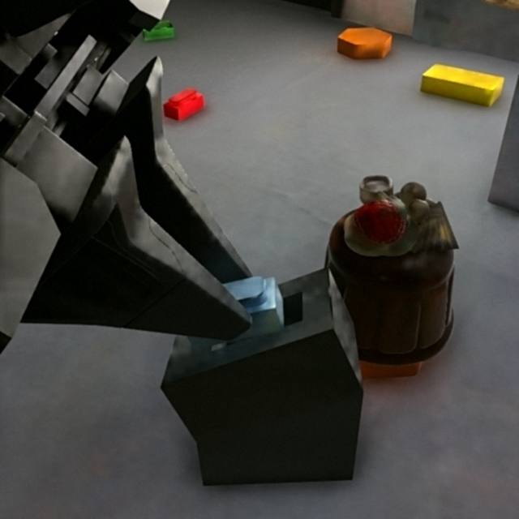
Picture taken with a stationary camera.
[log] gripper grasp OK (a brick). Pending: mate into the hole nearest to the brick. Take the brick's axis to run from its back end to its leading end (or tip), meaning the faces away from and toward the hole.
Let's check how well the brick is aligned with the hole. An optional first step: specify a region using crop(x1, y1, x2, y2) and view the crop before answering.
crop(90, 170, 340, 420)
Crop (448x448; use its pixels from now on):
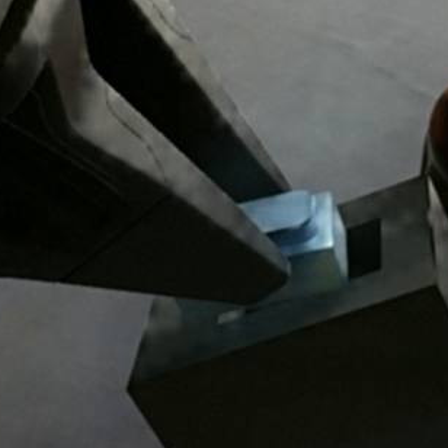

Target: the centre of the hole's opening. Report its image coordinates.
(300, 269)

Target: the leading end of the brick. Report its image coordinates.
(266, 275)

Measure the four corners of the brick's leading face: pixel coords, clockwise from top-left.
(191, 264), (345, 229), (348, 287), (183, 322)

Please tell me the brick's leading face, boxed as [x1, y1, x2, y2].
[183, 229, 348, 322]

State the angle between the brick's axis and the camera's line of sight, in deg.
50.2°

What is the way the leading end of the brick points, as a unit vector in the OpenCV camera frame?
[0.28, 0.77, 0.57]

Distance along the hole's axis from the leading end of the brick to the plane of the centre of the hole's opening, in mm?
5 mm

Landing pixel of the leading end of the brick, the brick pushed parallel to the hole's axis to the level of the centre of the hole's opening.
(277, 294)

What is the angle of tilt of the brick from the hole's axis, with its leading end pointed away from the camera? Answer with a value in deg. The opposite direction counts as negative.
11.0

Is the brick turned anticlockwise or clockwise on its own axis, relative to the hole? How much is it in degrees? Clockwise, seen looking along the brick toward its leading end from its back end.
Anticlockwise, 0.1°

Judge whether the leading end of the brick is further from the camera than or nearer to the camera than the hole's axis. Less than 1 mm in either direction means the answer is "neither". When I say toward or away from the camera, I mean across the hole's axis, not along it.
Nearer

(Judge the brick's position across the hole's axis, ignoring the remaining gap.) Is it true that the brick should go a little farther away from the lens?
Yes

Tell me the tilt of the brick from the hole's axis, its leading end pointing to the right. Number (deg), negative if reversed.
-4.9

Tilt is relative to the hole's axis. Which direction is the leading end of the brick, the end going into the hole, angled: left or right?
left
